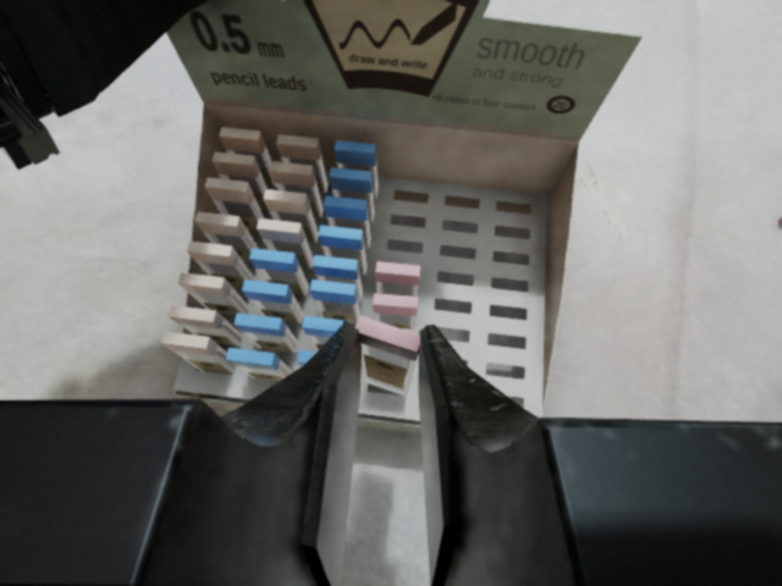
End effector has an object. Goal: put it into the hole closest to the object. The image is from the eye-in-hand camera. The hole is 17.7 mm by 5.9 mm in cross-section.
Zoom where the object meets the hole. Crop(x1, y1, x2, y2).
crop(300, 320, 430, 450)
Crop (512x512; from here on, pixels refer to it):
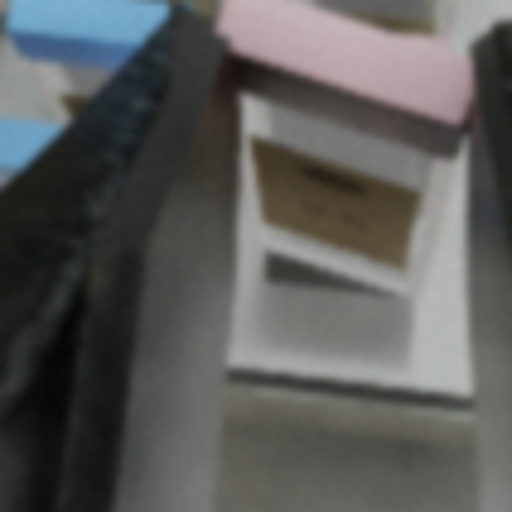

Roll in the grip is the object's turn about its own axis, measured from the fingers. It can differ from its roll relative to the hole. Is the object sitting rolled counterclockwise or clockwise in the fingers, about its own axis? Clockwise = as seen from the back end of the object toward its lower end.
clockwise

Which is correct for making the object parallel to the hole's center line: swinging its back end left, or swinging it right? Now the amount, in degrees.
left, 1°

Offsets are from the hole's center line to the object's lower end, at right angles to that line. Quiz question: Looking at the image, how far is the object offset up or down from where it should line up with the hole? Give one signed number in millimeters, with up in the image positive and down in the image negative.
-3.2 mm

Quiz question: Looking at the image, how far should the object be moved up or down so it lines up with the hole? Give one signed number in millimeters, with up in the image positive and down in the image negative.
+3.2 mm

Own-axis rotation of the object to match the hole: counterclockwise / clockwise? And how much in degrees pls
counterclockwise, 12°

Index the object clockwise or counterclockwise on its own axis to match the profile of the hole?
counterclockwise

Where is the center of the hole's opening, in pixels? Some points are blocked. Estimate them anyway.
[342, 265]

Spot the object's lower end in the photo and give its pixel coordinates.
[341, 249]

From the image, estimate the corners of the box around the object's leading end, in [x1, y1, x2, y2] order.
[248, 195, 435, 303]

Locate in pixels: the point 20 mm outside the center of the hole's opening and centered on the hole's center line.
[341, 232]

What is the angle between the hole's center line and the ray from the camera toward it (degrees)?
10°

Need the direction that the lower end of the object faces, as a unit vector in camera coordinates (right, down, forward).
[-0.01, 0.34, 0.94]

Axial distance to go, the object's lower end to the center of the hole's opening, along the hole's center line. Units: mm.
Can't tell exactly from nearly end-on: about 24 to 49 mm. A look from the side would help.

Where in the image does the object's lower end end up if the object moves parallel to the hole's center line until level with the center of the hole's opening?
[343, 293]
